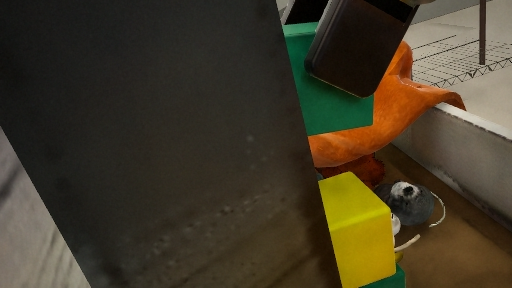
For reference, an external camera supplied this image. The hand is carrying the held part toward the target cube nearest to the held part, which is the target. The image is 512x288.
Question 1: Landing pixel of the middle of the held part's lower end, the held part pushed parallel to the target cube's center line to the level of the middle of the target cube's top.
(323, 194)
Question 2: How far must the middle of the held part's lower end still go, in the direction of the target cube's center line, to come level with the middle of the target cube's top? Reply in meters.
0.0295 m
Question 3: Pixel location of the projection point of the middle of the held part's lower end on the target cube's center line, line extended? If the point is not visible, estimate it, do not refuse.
(317, 122)
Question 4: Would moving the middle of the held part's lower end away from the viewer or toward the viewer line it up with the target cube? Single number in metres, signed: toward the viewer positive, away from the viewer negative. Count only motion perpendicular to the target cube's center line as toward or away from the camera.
0.0034
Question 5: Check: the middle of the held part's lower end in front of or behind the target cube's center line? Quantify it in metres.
0.0034 m behind
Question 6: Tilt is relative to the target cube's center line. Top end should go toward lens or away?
toward
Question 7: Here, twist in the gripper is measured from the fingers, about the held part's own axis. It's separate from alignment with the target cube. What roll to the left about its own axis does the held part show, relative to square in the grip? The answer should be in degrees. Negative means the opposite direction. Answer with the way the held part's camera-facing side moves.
0
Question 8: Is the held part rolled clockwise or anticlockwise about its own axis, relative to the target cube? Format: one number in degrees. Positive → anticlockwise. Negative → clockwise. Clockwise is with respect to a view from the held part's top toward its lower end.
2
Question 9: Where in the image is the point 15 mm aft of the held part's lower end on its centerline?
(308, 74)
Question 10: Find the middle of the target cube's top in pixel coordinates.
(330, 198)
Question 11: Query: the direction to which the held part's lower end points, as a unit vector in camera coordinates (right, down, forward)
[0.07, 0.93, 0.36]
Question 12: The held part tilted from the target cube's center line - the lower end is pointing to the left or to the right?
Left
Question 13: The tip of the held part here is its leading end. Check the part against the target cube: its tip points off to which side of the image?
Left
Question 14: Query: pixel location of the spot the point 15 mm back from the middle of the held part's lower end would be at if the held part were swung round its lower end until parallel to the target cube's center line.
(302, 76)
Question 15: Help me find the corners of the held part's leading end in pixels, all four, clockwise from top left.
(255, 114), (331, 103), (373, 126), (281, 141)
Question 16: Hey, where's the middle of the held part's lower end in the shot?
(309, 119)
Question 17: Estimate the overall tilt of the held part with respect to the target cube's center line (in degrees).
10
